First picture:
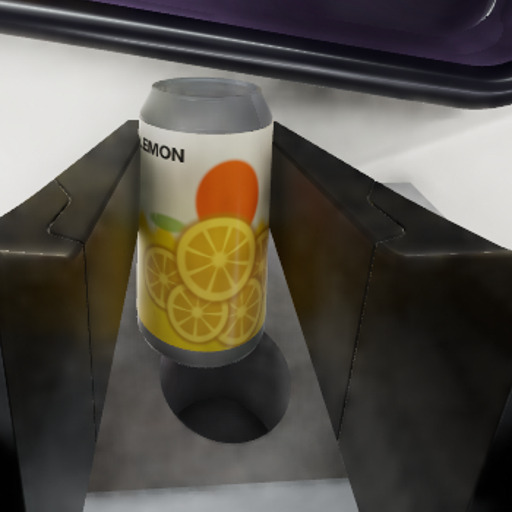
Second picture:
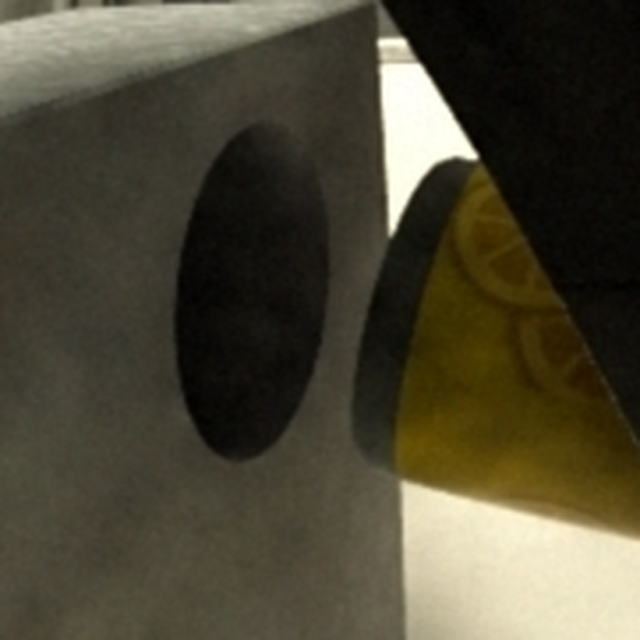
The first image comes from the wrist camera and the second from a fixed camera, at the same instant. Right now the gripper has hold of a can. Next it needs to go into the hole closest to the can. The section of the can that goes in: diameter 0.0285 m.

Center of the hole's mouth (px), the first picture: (224, 370)
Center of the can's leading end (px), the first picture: (200, 319)
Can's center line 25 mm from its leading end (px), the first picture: (202, 211)
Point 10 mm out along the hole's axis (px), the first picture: (226, 334)
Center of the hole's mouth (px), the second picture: (264, 292)
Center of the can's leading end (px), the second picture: (409, 311)
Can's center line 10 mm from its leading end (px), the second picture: (521, 339)
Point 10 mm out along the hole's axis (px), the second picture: (376, 303)
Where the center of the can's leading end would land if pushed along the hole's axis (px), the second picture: (292, 300)
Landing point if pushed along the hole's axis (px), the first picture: (199, 358)
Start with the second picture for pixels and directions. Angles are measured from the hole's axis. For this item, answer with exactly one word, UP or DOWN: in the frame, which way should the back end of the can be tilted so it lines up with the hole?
UP
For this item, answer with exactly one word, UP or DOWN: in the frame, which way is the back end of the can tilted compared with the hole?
DOWN
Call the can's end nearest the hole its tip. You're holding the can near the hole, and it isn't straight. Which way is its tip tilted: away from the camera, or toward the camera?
toward
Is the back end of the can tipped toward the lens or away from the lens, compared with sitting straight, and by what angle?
Away from the lens, 3.3°
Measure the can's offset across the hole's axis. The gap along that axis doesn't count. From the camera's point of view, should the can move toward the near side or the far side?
Toward the near side.
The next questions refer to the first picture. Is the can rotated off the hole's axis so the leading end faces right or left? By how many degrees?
0.5 deg right
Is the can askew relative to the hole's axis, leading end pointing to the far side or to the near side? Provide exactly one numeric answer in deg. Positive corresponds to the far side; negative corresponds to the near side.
-10.0
